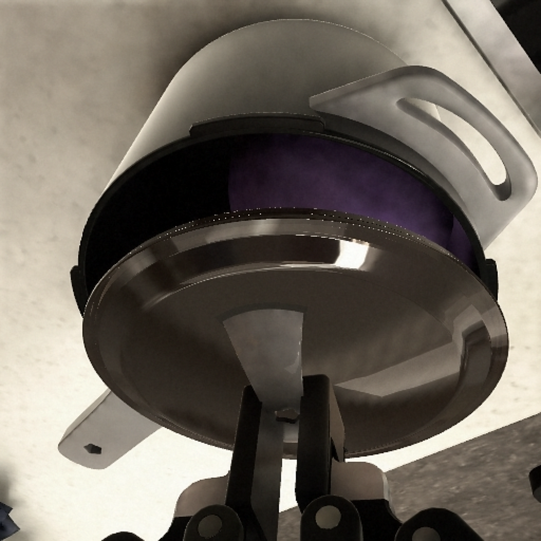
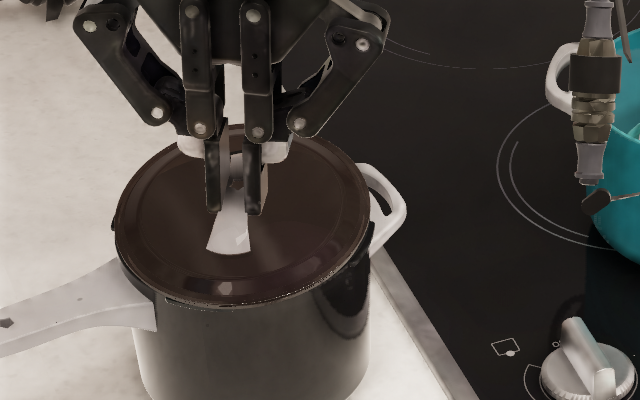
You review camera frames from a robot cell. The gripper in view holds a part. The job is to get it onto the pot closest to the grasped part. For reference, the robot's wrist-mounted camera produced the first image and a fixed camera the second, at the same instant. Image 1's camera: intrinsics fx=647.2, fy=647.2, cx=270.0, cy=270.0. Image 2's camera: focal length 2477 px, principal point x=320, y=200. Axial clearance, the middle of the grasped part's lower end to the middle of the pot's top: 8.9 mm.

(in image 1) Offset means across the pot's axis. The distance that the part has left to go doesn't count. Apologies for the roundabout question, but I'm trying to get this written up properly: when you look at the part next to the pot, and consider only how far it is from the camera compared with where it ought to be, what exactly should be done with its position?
Move it closer to the camera
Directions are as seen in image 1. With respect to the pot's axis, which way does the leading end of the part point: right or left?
left
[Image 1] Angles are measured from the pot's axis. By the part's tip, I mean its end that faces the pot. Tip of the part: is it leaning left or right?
Left.
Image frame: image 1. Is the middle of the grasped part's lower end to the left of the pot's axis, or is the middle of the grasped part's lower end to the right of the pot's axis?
right
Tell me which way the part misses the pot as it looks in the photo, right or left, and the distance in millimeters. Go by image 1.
Right, 5 millimeters
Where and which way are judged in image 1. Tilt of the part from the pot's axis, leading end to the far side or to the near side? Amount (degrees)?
7° to the near side
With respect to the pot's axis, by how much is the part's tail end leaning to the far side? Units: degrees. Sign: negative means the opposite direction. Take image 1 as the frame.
7
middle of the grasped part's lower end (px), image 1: x=292, y=351
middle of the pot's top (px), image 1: x=278, y=309
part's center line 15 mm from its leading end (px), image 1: x=289, y=398
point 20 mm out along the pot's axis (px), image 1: x=272, y=363
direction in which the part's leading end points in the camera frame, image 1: [0.06, -0.74, 0.67]
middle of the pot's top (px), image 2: x=242, y=224
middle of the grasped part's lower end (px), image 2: x=243, y=219
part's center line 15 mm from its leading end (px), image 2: x=239, y=194
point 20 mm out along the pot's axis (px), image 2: x=238, y=187
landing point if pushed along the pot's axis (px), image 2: x=244, y=235
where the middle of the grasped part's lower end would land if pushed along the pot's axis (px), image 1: x=294, y=327
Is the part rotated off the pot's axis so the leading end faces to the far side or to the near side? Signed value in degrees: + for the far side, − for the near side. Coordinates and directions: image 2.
7
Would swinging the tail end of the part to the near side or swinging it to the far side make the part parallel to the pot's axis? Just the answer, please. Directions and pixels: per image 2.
far side
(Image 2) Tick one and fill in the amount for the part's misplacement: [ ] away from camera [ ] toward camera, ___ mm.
Toward camera, 8 mm
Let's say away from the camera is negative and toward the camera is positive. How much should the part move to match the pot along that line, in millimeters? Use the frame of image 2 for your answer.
-8 mm
